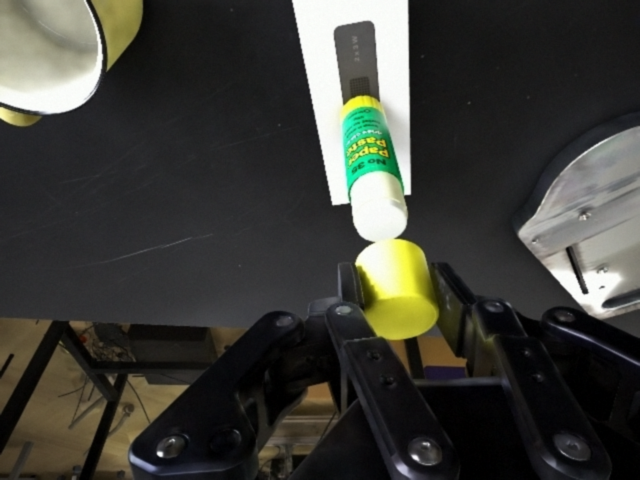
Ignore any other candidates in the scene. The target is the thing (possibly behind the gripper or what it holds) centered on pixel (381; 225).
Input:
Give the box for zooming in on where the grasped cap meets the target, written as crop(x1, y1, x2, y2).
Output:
crop(280, 170, 460, 350)
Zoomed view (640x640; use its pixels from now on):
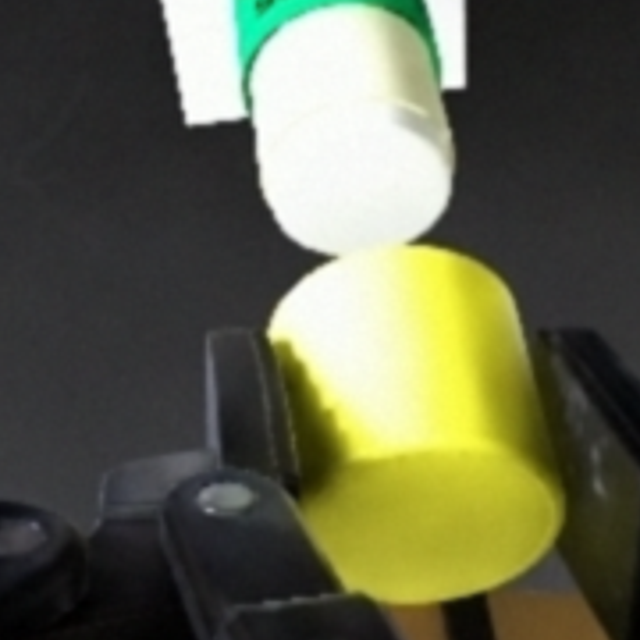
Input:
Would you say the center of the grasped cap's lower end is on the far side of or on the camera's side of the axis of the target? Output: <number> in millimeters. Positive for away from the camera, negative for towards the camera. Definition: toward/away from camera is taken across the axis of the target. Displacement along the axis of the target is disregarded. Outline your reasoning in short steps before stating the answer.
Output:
Leading end at (391, 334), target at (361, 195)
Gap along the axis ≈ 27.0 mm
Pushed straight on, it lands at (364, 186)
Its miss has a component of 8.7 px towards the camera
Scale that way ≈ 5.32 px/mm
Offset = 8.7 / 5.32 = 1.6 mm
Final answer: -1.6
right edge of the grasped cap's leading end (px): (516, 313)
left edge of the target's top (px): (272, 212)
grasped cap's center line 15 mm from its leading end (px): (408, 429)
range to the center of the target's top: 19.7 cm
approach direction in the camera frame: [-0.01, -0.70, 0.71]
